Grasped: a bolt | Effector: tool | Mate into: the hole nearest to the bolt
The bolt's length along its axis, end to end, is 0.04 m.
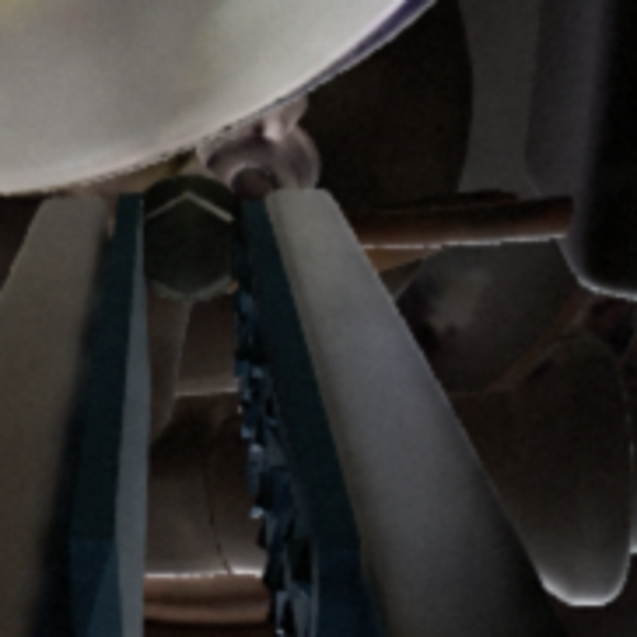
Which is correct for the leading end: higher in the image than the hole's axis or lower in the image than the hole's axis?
higher
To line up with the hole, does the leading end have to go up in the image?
no
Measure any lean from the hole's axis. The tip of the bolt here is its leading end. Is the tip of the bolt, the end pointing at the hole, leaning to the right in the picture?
No
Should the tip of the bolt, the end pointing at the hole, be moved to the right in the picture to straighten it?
Yes
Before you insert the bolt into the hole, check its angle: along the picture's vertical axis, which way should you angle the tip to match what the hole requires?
Up
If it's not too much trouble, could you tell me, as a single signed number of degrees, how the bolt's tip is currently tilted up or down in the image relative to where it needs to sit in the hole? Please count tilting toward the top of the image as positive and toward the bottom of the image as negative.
-2.4°
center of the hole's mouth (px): (250, 188)
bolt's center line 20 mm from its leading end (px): (193, 214)
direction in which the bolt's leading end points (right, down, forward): [0.07, -0.33, 0.94]
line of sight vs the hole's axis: 13.2°
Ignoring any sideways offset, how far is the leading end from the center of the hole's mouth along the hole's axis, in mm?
Unclear when looking along the axis: about 12 to 28 mm. A side view would settle it.
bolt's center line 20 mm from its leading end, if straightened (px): (159, 220)
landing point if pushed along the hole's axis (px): (227, 165)
